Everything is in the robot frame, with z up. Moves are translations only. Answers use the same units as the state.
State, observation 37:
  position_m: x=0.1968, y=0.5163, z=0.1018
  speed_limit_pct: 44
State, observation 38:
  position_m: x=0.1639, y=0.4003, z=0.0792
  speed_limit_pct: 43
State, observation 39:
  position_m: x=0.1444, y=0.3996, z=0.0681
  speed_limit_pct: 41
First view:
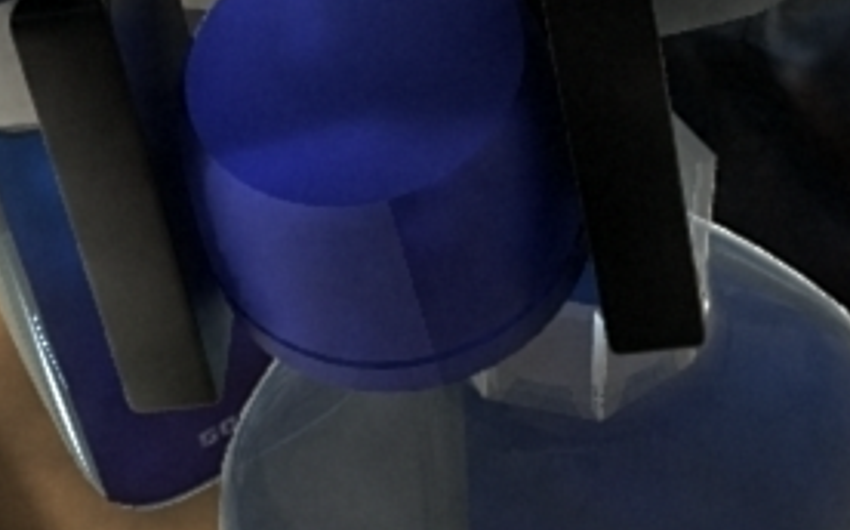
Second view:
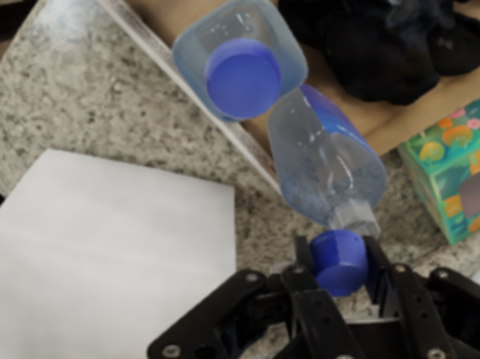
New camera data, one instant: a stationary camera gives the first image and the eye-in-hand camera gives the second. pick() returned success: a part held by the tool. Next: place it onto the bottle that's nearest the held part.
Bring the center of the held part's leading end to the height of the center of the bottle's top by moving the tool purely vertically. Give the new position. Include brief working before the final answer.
Now at x=0.1444, y=0.3996, z=0.0681
Move by x=0.0000, y=0.0000, z=-0.0045
x: 0.1444 + 0.0000 = 0.1444
y: 0.3996 + 0.0000 = 0.3996
z: 0.0681 - 0.0045 = 0.0636
Answer: x=0.1444, y=0.3996, z=0.0636

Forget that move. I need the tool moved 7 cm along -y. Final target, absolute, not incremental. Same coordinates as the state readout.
x=0.1444, y=0.3296, z=0.0681

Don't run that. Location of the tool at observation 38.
x=0.1639, y=0.4003, z=0.0792

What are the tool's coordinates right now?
x=0.1444, y=0.3996, z=0.0681
